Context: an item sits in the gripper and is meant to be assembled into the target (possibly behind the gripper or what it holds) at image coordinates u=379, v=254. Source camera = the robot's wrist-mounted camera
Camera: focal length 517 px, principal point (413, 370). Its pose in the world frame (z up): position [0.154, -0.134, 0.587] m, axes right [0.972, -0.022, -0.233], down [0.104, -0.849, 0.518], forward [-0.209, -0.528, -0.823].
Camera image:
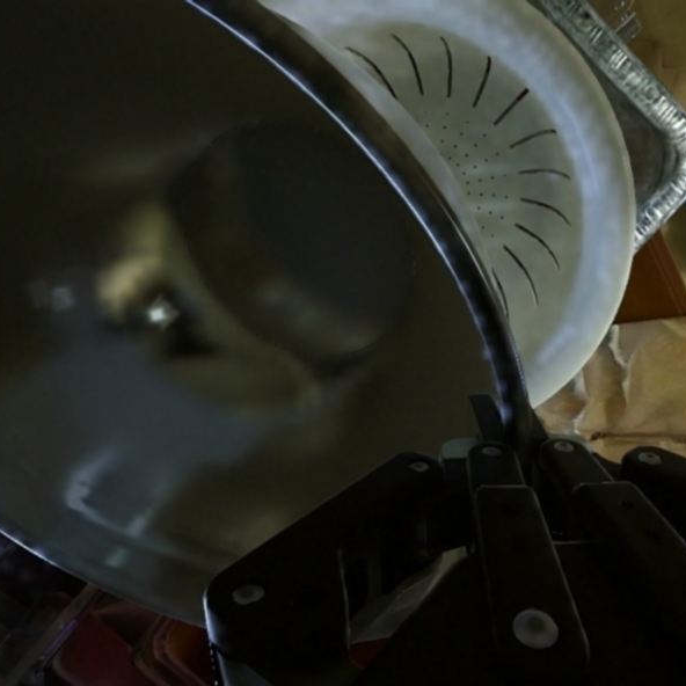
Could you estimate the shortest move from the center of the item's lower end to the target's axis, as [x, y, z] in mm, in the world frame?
[37.9, -7.6, 0.0]

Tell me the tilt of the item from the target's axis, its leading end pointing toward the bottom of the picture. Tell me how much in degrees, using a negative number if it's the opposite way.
-3

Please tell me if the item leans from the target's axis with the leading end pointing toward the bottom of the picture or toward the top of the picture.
Up

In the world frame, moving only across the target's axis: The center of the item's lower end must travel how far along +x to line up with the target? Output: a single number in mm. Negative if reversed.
37.9

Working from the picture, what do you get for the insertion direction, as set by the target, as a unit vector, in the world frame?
[0.00, 0.00, -1.00]

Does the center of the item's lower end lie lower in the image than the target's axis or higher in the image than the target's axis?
Higher

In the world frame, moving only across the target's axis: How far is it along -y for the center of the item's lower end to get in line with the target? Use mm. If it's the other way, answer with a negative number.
7.6

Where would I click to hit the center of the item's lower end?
(295, 253)

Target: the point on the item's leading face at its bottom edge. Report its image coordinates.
(311, 357)

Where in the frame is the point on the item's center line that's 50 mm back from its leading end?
(249, 296)

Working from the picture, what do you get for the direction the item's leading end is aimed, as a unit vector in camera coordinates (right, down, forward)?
[0.23, -0.57, 0.79]

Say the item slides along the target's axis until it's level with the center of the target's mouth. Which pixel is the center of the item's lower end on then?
(315, 237)

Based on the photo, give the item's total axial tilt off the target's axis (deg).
3 deg
